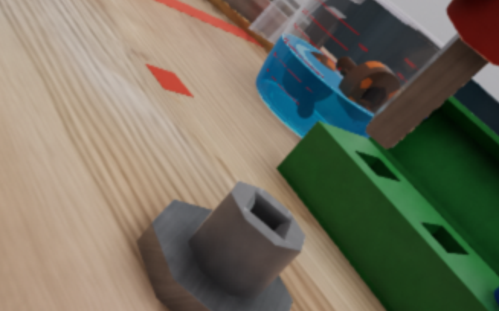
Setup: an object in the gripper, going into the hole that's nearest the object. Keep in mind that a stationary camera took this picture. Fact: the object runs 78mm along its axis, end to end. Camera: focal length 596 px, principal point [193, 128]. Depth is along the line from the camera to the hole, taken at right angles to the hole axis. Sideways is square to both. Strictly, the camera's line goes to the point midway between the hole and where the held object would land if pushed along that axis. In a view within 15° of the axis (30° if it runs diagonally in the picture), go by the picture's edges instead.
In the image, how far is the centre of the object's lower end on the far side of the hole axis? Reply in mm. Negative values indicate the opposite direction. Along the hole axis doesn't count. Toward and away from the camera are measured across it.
-5
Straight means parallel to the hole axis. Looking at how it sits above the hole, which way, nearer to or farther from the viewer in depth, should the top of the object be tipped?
Away from the viewer
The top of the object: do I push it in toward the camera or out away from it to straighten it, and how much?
Out away from the camera, 23.3 degrees
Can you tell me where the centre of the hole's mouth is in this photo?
[269, 214]
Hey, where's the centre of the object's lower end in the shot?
[378, 134]
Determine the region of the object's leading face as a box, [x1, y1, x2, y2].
[361, 118, 394, 152]
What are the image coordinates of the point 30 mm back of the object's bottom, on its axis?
[470, 49]
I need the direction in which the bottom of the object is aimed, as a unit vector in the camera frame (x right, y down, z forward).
[-0.40, 0.59, 0.70]
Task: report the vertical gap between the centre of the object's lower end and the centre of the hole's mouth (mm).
36 mm
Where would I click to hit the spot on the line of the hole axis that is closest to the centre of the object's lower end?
[360, 114]
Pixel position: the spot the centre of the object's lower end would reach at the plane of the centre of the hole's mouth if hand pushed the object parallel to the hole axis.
[282, 236]
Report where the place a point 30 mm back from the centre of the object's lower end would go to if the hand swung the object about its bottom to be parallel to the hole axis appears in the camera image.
[472, 35]
